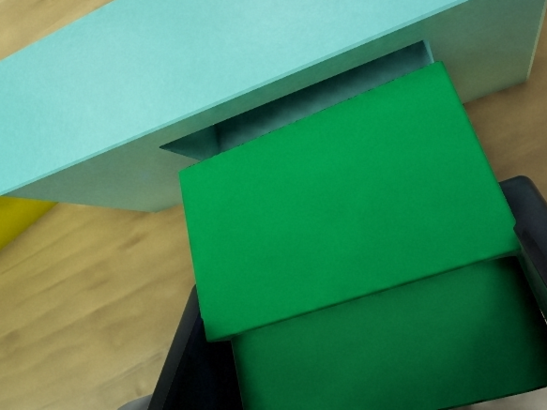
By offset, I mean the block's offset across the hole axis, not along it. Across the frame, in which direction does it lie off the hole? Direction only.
right

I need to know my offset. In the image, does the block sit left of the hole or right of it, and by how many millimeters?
Right of it, 2 mm

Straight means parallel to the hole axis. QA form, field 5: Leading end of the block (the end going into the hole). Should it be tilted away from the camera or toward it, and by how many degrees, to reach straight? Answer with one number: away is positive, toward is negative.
-7°

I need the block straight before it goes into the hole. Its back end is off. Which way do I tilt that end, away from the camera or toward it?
Away from the camera.

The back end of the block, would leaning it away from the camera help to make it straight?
Yes
